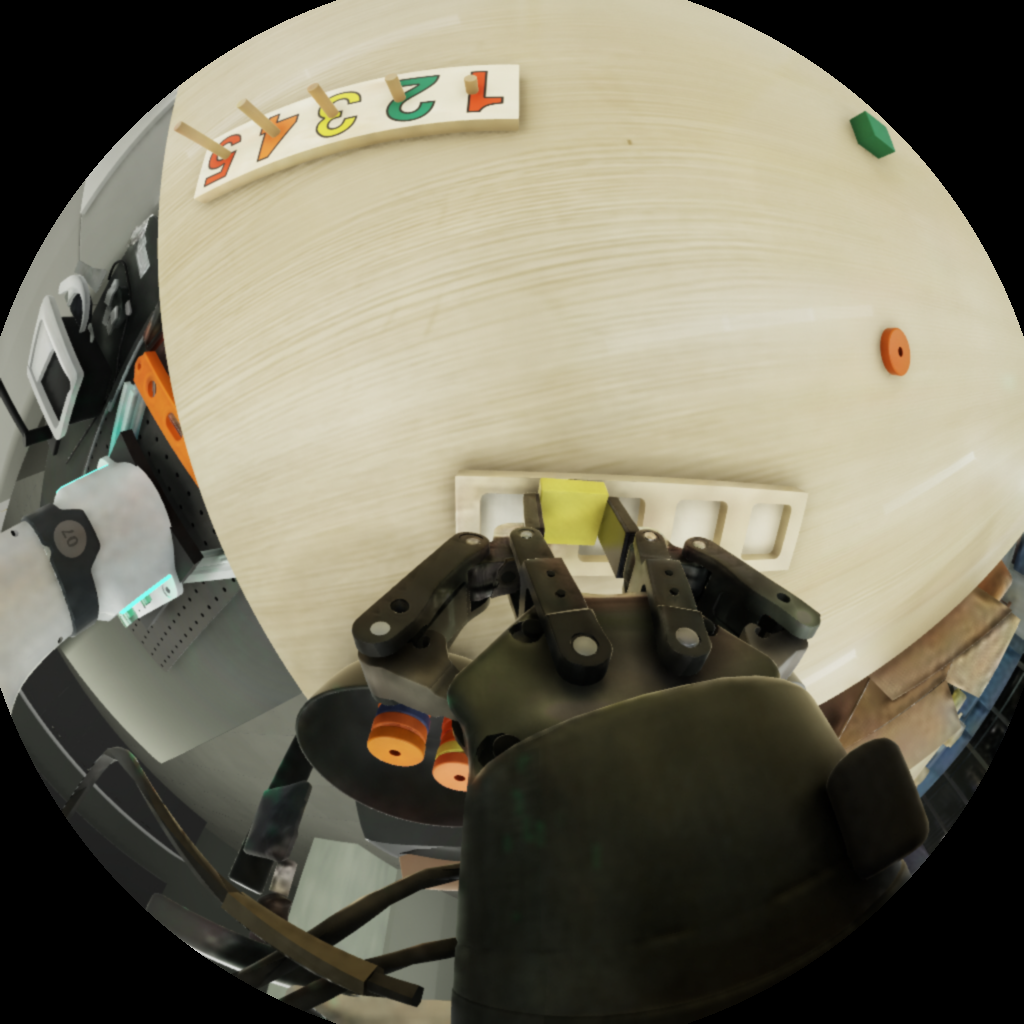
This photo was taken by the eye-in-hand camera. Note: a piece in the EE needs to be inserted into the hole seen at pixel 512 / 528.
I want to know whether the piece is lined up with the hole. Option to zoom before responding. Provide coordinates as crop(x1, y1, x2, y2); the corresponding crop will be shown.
crop(420, 330, 670, 580)
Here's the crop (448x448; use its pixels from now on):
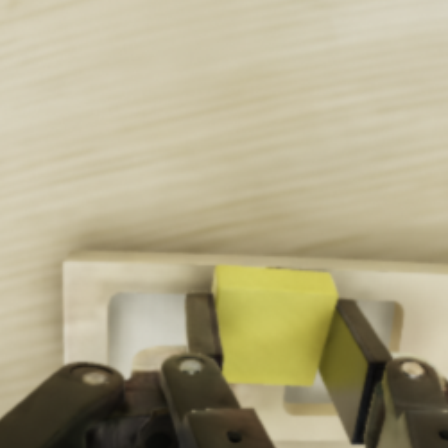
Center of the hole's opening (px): (166, 355)
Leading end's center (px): (264, 315)
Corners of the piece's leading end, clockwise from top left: (215, 262), (331, 271), (306, 362), (201, 356)
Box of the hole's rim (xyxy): [106, 291, 229, 415]
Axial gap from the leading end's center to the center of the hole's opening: 7.0 mm
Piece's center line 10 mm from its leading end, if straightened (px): (269, 327)
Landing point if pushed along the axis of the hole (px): (260, 307)
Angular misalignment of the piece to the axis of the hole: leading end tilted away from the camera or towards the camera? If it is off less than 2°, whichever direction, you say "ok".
Towards
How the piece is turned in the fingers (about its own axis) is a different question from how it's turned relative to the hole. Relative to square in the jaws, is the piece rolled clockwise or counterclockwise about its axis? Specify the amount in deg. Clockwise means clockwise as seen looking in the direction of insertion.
Clockwise, 2°
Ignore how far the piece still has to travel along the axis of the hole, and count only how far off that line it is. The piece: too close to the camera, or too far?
Too close
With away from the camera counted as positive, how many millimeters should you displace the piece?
8.3 mm
